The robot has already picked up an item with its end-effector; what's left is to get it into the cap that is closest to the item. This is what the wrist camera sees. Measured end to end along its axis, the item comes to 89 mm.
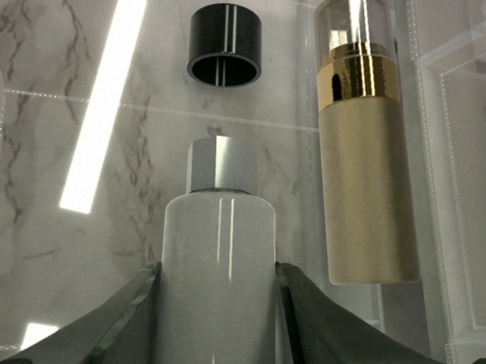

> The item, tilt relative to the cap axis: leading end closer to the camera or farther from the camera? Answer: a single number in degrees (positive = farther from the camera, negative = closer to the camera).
4
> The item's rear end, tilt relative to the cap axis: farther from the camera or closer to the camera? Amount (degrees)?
4° closer
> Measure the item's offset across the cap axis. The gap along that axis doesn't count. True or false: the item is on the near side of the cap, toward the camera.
True
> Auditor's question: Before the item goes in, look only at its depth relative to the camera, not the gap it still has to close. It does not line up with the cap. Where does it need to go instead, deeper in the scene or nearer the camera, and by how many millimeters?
Deeper in the scene, 12.8 mm
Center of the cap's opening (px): (224, 71)
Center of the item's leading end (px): (222, 149)
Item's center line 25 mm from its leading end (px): (220, 223)
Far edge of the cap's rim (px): (223, 86)
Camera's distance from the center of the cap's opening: 17.6 cm
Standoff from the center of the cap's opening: 34.3 mm
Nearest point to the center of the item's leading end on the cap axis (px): (221, 160)
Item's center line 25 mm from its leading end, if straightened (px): (219, 224)
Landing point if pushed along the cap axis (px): (225, 54)
